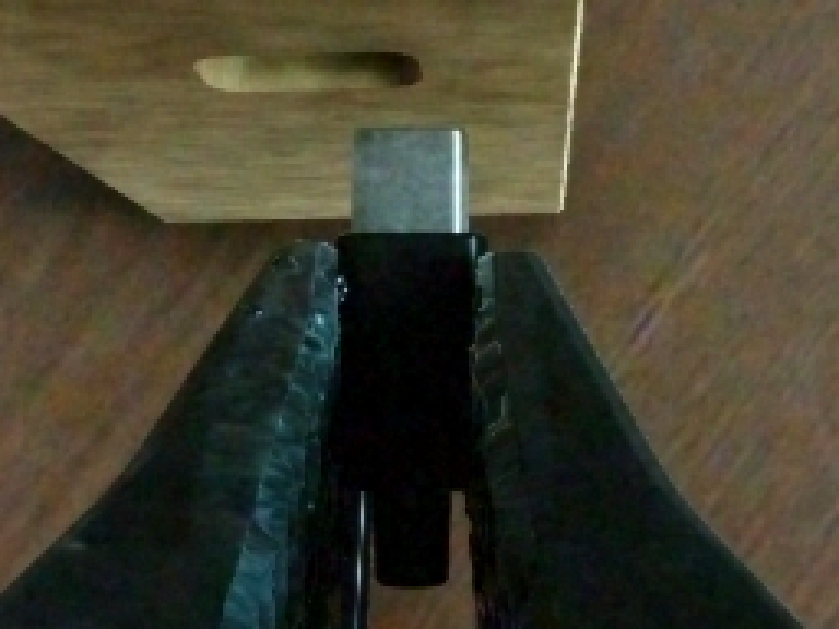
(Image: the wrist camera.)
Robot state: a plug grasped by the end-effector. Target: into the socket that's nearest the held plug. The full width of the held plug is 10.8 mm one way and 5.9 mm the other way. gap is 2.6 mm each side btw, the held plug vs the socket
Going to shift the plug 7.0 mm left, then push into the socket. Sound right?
No. Tilt the plug's back end 4 degrees towards the camera, pivoting on its leading end. Turn it 7 degrees counterclockwise, as seen from its back end. Then make that move, and slide it straight in.
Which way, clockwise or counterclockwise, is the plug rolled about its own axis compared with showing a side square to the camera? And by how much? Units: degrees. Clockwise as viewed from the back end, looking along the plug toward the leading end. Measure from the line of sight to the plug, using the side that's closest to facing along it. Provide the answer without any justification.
Clockwise, 3 degrees
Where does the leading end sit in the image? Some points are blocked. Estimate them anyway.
(409,129)
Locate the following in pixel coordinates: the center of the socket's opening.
(310,72)
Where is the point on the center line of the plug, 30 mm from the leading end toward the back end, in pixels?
(411,561)
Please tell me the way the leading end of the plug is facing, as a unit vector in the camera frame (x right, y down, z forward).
[-0.01, -0.99, 0.13]
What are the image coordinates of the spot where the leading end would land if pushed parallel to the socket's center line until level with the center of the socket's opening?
(408,70)
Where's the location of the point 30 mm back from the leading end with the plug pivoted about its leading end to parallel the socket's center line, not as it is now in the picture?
(415,564)
